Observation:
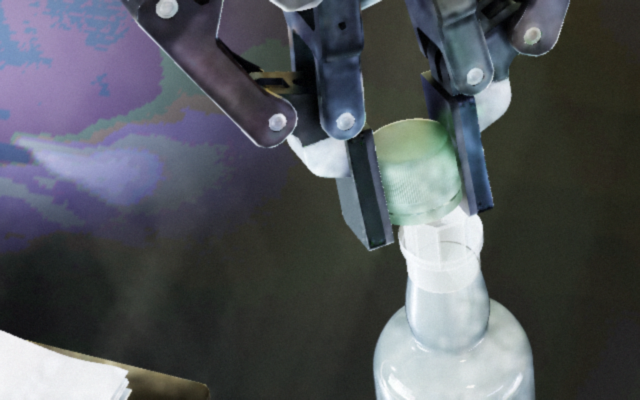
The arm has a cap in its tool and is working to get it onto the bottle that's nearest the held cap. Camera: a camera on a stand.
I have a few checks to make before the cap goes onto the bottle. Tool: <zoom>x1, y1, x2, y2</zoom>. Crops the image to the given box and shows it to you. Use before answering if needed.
<zoom>300, 90, 470, 260</zoom>
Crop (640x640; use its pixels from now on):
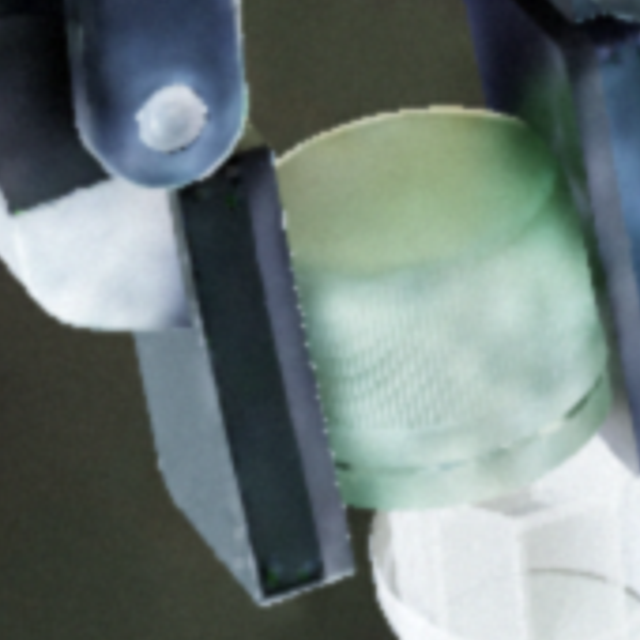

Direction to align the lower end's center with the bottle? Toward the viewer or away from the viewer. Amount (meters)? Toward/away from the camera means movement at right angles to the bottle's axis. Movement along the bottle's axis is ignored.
Away, 0.0034 m

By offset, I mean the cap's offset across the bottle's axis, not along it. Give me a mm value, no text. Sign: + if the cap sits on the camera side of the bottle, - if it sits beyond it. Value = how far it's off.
3.4

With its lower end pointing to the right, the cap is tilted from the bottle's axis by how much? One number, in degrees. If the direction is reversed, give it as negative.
+5.4

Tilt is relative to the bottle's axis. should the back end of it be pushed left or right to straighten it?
right

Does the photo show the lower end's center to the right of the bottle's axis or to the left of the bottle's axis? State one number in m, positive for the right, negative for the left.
-0.0053

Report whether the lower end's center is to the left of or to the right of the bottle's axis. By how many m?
Left, 0.0053 m

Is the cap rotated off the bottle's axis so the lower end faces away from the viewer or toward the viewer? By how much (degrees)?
Toward, 13.1°
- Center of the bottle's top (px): (520, 433)
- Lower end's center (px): (447, 419)
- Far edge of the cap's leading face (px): (442, 332)
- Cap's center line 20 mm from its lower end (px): (398, 191)
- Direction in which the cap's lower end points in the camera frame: [0.20, 0.83, 0.51]
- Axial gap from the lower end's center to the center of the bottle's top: 0.0056 m
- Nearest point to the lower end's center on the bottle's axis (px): (515, 380)
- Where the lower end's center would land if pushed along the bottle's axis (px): (452, 472)
